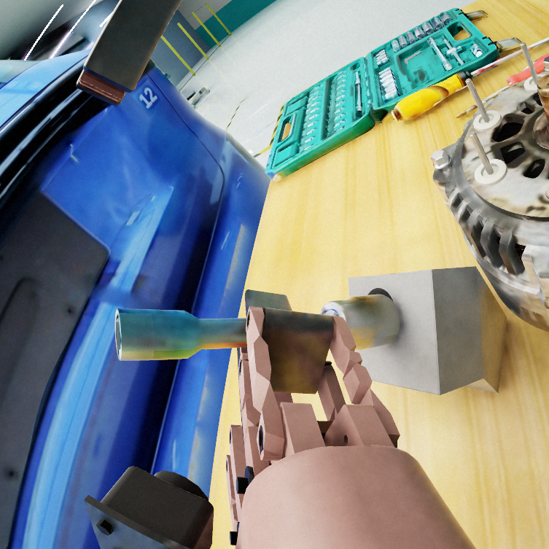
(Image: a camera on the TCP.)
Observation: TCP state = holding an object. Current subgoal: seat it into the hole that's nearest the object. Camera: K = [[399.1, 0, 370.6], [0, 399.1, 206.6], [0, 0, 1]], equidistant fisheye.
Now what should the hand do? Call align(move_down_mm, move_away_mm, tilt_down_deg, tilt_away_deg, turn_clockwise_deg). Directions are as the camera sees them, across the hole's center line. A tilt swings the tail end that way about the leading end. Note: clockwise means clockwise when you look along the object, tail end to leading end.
align(-3.9, 6.3, 0, 4, 0)
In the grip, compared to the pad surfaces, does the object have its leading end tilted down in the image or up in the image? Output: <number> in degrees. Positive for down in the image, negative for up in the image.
-1
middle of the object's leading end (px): x=382, y=319
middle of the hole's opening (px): x=379, y=313
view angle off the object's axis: 48°
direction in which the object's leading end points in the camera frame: [0.75, 0.08, 0.65]
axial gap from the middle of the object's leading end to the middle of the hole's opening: 3.7 mm
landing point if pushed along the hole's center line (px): x=386, y=319
